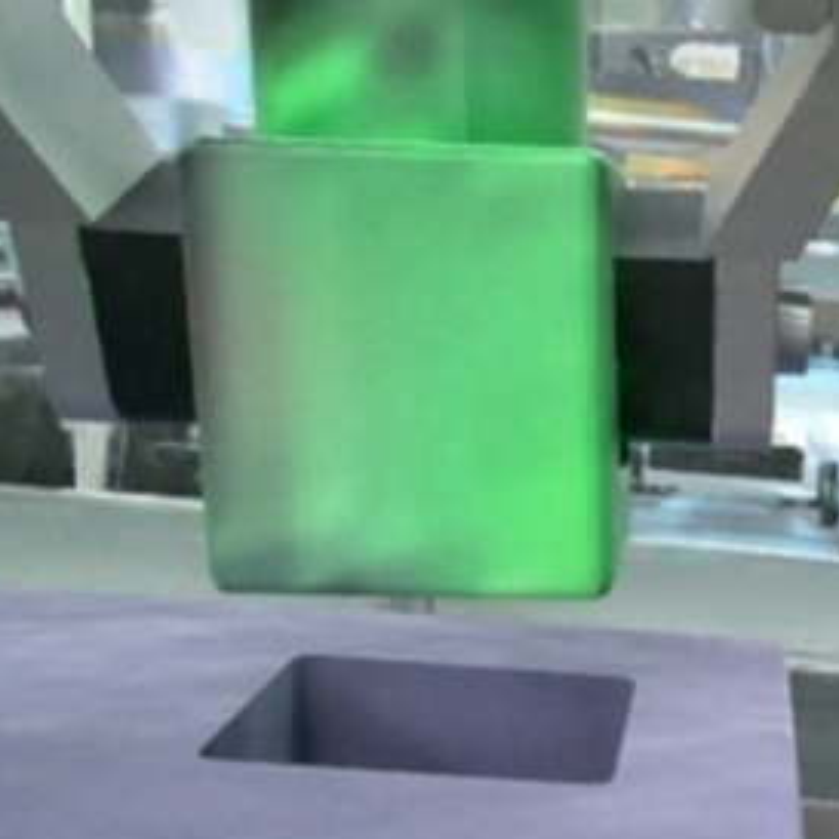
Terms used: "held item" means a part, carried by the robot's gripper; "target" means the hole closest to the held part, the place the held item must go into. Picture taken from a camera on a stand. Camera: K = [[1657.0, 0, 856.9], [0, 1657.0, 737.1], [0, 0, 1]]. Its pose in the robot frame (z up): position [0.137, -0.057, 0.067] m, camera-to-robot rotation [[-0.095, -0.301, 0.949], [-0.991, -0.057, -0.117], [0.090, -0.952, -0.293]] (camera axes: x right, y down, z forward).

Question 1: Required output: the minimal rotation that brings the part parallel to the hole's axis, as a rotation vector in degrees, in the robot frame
[3, -1, 0]
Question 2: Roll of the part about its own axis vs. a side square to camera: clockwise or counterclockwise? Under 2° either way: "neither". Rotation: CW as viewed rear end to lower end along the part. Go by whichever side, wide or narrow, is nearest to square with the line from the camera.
clockwise
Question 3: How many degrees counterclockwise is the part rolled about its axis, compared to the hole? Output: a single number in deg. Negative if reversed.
1
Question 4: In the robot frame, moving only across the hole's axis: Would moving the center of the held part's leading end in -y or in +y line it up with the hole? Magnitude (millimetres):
-y, 0.5 mm
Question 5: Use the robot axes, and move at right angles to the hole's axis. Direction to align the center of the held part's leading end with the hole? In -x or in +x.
-x
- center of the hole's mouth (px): (439, 713)
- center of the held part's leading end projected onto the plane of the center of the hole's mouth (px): (440, 702)
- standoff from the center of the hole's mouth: 12.8 mm
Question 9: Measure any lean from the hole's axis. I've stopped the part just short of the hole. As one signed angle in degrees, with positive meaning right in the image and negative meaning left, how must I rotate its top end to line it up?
3°
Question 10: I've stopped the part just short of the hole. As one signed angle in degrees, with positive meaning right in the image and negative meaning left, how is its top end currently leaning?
-3°
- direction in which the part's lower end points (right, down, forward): [-0.03, 0.96, 0.28]
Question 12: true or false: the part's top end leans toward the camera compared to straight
false
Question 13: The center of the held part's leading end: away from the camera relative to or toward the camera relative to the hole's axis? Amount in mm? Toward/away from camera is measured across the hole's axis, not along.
away, 3.5 mm
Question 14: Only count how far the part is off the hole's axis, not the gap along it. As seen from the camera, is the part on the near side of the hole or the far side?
far
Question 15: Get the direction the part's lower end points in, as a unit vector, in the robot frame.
[-0.02, -0.06, -1.00]
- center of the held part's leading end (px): (442, 564)
